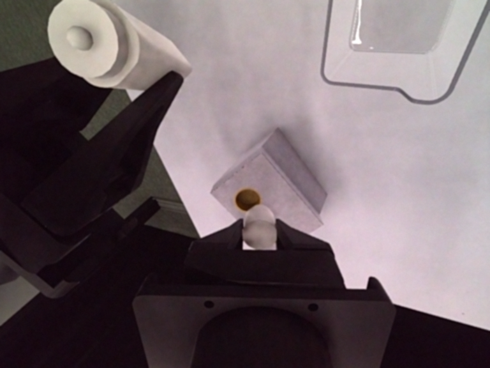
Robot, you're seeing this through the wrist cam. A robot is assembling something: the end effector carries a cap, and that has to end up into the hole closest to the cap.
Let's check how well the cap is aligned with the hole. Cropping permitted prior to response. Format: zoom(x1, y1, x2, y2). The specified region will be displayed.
zoom(200, 180, 300, 280)
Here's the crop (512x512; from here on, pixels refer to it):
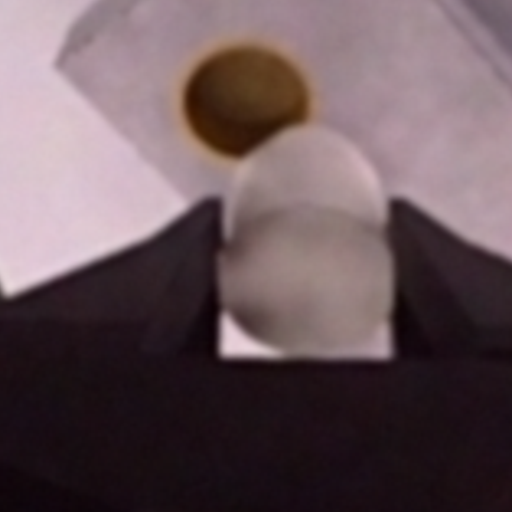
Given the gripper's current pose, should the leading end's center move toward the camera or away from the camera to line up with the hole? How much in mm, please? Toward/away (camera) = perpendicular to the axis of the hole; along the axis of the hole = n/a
away, 4.1 mm
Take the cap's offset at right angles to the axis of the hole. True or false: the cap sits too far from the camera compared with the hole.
False
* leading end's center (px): (306, 191)
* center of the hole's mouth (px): (246, 104)
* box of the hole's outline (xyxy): [182, 46, 309, 159]
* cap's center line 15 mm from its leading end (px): (306, 241)
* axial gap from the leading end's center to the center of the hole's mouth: 37.7 mm
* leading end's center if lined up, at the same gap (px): (237, 209)
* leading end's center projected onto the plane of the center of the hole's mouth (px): (305, 87)
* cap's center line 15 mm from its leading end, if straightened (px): (306, 241)
